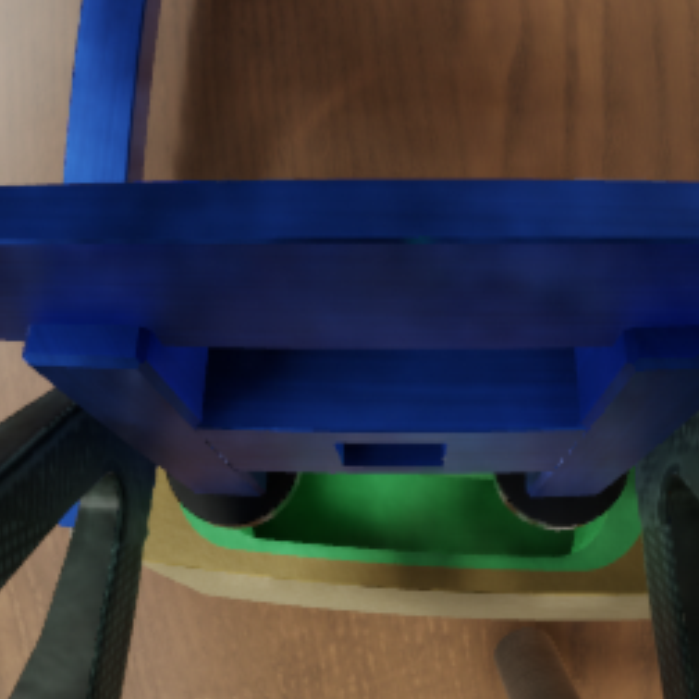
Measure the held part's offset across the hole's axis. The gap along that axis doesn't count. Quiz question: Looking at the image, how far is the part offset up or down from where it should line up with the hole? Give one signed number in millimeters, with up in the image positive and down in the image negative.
-2.9 mm
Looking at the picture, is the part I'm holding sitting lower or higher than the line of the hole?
lower
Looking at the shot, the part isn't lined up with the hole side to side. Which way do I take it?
Right
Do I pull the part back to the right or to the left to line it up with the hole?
right
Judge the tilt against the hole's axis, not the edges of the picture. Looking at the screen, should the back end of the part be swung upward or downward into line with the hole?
upward
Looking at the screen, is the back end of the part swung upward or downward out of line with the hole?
downward
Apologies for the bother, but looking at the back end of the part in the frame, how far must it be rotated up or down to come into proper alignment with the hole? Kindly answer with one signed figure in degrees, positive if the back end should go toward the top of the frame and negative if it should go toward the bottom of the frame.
+4°
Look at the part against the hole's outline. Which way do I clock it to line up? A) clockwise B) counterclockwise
A
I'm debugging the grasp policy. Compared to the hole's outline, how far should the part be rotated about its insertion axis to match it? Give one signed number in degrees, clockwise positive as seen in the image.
4°
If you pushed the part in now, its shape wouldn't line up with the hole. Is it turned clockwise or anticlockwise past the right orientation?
It's turned anticlockwise past it.
